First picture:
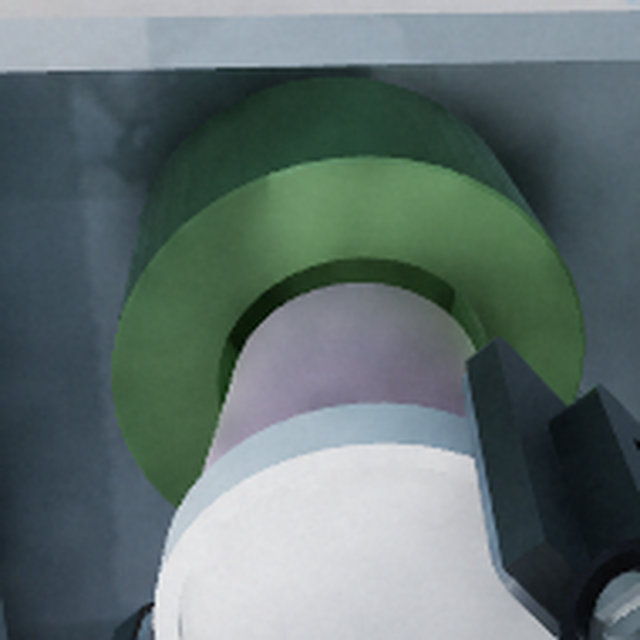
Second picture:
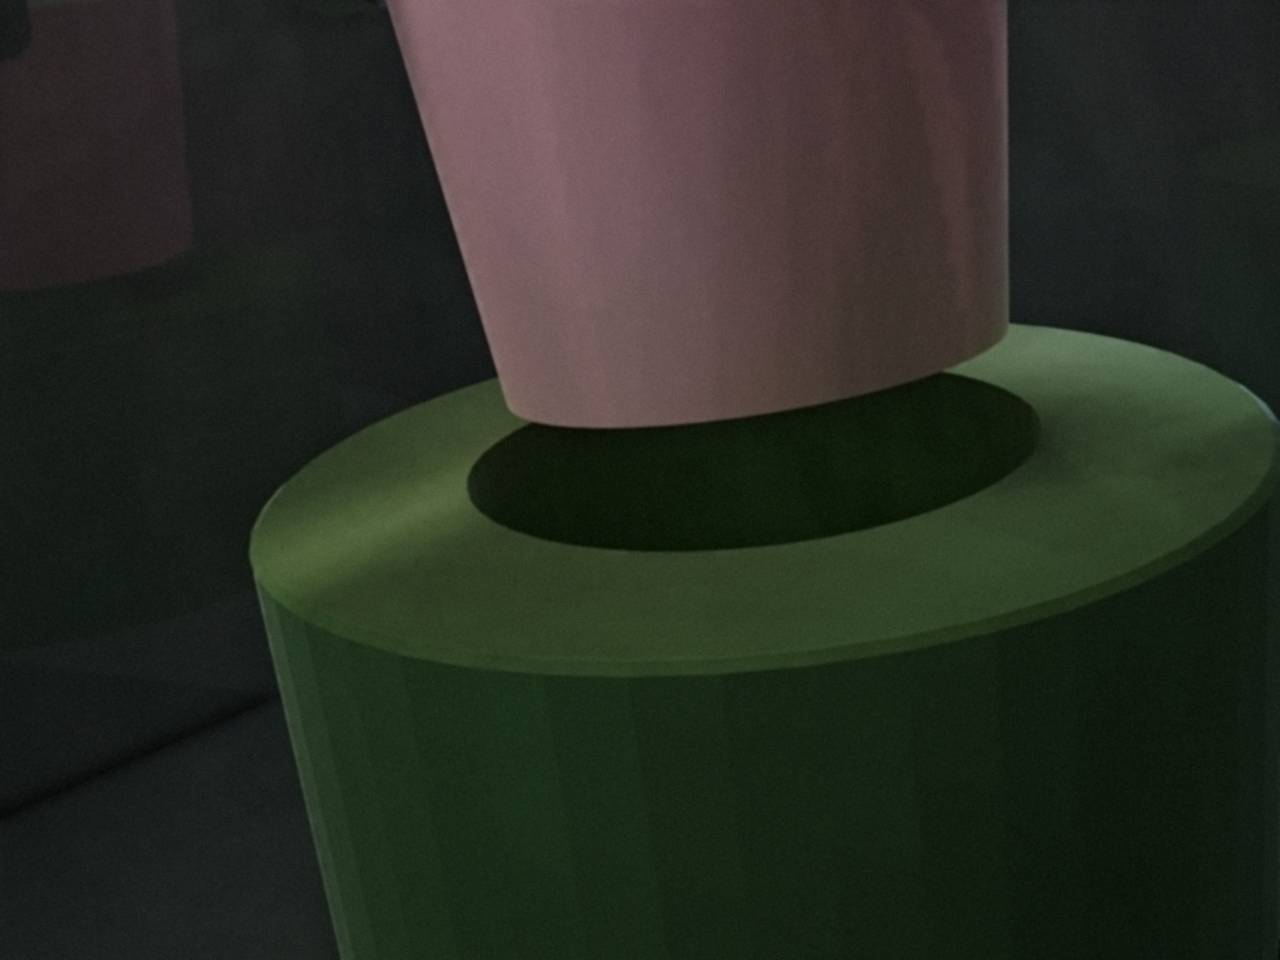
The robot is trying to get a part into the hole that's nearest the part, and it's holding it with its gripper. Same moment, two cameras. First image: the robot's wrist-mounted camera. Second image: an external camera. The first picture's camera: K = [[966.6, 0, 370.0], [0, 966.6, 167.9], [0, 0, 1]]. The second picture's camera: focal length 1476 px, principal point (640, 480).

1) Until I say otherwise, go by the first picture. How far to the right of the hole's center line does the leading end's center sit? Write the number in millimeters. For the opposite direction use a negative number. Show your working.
Leading end at (357, 392), hole at (355, 379)
Gap along the axis ≈ 7.1 mm
Pushed straight in, it lands at (353, 369)
Its miss has a component of 0.4 px to the left
Scale that way ≈ 5.46 px/mm
Offset = 0.4 / 5.46 = 0.1 mm
Answer: -0.1
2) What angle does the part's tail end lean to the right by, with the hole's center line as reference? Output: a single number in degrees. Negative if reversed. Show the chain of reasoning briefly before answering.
Leading end at (357, 392)
50 mm back along its center line: (374, 622)
If it were straight, that would be at (404, 623)
The difference has a component of 29.1 px to the left
At about 7.79 px/mm, that's 29.1 / 7.79 = 3.7 mm
Its tail end leans asin(3.7 / 50) = 4° that way, so its leading end points to the right
Answer: -4
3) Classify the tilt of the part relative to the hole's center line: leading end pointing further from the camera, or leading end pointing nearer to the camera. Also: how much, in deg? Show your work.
Leading end at (357, 392)
50 mm back along its center line: (374, 622)
If it were straight, that would be at (404, 623)
The difference has a component of 6.9 px nearer to the camera
At about 5.66 px/mm, that's 6.9 / 5.66 = 1.2 mm
Its tail end leans asin(1.2 / 50) = 1° that way, so its leading end points further from the camera
Answer: 1 degree further
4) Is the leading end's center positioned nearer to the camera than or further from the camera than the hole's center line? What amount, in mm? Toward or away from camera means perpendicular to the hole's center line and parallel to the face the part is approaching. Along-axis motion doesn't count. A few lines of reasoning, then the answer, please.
The first picture: leading end at (357, 392), hole at (355, 379)
The second picture: leading end at (753, 358), hole at (748, 442)
Let g be the gap along the axis, d the offset away from the first picture's camera, and s the offset to the right in the first picture
s ≈ -0.1 mm
In the first picture it looks 2.4 mm out along the axis: 0.58 g + 0.81 d = 2.4
In the second picture it looks 7.3 mm out along the axis: 0.95 g - 0.25 d - 0.18 s = 7.3
Solving: g = 7.1 mm, d = -2.1 mm
Answer: 2.1 mm nearer
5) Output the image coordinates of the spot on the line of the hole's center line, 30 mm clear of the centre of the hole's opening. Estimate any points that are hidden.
(378, 491)
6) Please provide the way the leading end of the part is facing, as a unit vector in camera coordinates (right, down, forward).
[-0.05, -0.38, 0.93]
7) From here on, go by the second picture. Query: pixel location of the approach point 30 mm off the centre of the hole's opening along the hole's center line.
(711, 96)
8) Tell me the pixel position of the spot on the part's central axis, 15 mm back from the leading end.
(727, 188)
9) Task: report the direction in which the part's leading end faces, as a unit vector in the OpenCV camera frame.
[0.17, 0.95, 0.26]
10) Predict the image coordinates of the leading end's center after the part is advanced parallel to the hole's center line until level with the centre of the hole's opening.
(761, 434)
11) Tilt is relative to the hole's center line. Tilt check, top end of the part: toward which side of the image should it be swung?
Right
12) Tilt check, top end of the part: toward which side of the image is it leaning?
Left
